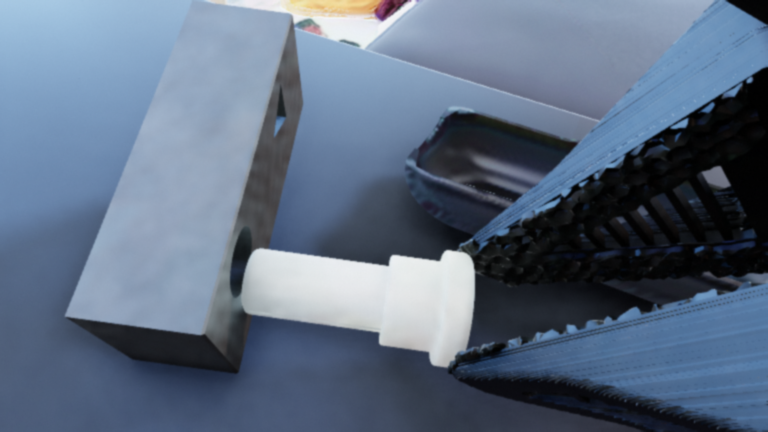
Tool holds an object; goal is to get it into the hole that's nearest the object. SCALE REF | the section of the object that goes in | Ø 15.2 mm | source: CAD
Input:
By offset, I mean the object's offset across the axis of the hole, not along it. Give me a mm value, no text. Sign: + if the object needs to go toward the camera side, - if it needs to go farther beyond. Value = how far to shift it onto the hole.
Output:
3.8

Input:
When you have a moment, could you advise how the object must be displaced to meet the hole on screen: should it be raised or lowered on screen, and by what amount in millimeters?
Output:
Raised, 4.0 mm

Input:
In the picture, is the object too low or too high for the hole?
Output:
It's too low in the picture.

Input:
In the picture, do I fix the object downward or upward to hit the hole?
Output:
Fix it upward in the picture.
